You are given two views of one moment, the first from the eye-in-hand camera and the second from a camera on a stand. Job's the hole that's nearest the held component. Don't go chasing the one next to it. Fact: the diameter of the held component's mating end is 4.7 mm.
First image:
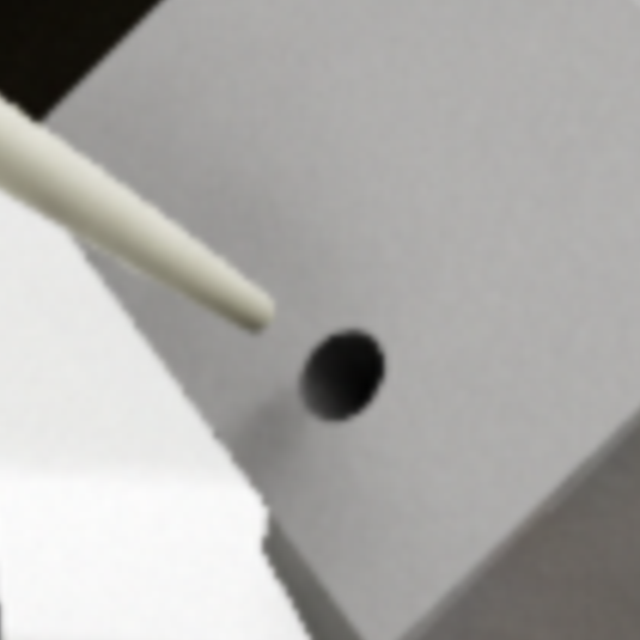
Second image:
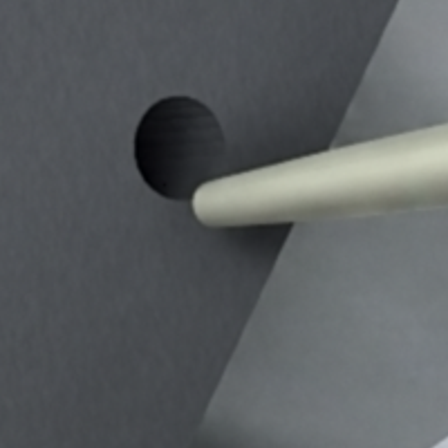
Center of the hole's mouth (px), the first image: (342, 375)
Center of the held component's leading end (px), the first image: (260, 316)
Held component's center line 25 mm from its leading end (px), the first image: (39, 168)
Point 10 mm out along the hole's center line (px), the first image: (253, 304)
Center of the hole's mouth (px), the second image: (179, 148)
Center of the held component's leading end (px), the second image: (207, 205)
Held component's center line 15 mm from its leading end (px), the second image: (352, 178)
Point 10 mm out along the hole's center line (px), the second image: (260, 141)
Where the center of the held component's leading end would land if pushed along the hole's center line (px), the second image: (167, 208)
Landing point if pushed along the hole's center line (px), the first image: (304, 351)
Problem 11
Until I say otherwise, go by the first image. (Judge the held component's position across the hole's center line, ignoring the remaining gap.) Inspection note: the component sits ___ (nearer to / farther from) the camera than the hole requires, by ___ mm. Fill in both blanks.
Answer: Farther from, 3.9 mm
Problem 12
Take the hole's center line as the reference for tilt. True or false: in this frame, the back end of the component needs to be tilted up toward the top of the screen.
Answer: True
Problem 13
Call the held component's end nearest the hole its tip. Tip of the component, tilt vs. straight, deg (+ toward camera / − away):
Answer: -6°
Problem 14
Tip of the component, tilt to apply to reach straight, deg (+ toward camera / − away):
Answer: 6°
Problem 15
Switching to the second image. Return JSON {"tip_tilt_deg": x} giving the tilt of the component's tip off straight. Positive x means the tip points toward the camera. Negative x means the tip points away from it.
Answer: {"tip_tilt_deg": 5}
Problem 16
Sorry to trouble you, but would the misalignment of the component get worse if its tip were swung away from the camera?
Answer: No
